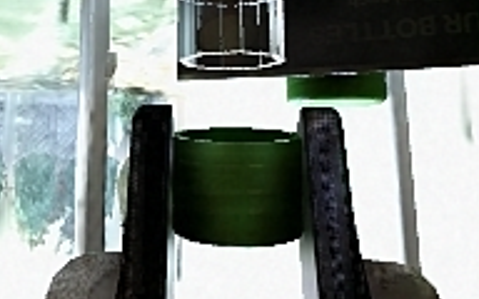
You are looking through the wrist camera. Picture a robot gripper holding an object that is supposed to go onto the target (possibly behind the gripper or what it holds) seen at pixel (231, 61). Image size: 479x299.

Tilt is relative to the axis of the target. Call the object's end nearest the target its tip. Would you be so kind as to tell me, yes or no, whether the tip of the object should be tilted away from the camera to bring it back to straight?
Yes

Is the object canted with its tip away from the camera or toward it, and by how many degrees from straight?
Tip toward the camera, 11°

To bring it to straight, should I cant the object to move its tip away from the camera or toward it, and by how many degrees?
Tip away from the camera, 11°
